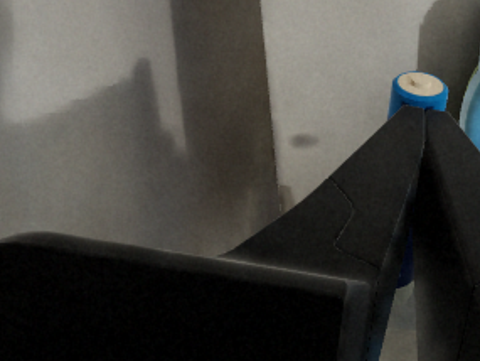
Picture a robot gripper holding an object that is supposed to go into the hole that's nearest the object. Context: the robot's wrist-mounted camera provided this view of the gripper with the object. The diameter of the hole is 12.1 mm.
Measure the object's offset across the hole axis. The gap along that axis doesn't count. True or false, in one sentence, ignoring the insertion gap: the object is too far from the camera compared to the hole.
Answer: False, it is not too far from the camera.
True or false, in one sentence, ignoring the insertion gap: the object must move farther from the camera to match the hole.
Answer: True, it must move farther from the camera.
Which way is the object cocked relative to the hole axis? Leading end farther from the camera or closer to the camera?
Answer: closer
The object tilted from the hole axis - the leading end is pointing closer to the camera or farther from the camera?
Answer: closer
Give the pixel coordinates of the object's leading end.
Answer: [389, 270]
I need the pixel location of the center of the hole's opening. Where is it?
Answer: [386, 280]
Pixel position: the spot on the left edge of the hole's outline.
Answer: [360, 274]
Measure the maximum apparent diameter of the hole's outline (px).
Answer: 55 px
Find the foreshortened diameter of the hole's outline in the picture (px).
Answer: 48 px
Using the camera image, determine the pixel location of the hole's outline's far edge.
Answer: [391, 257]
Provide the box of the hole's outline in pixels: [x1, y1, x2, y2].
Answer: [359, 256, 413, 306]
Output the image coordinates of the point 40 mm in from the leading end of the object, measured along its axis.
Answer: [416, 109]
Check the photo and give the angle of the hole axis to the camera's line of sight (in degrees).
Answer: 36°
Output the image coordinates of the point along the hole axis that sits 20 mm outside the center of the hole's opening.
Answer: [398, 218]
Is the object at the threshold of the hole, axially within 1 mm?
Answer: no
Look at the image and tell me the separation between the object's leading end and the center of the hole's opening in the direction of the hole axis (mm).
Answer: 5.6 mm
